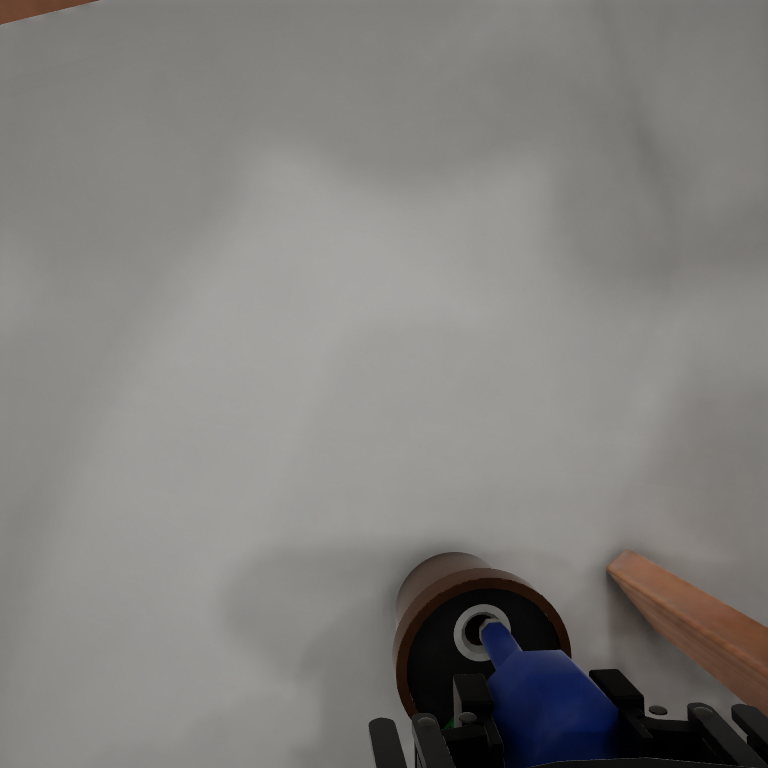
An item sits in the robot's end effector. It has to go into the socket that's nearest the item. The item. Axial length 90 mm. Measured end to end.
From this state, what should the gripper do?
Swing the item's back end 5° right and 6° down in the image, pivoting on its leading end. Shift the item 2.9 mm left and 1.7 mm down in the image. Then push it straight in.
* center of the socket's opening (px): (482, 632)
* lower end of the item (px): (491, 629)
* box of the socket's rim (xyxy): [462, 613, 501, 652]
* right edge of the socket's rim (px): (501, 631)
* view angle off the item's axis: 21°
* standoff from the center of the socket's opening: 1.6 mm
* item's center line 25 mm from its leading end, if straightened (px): (512, 662)
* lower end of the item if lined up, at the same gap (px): (483, 634)
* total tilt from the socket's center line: 8°
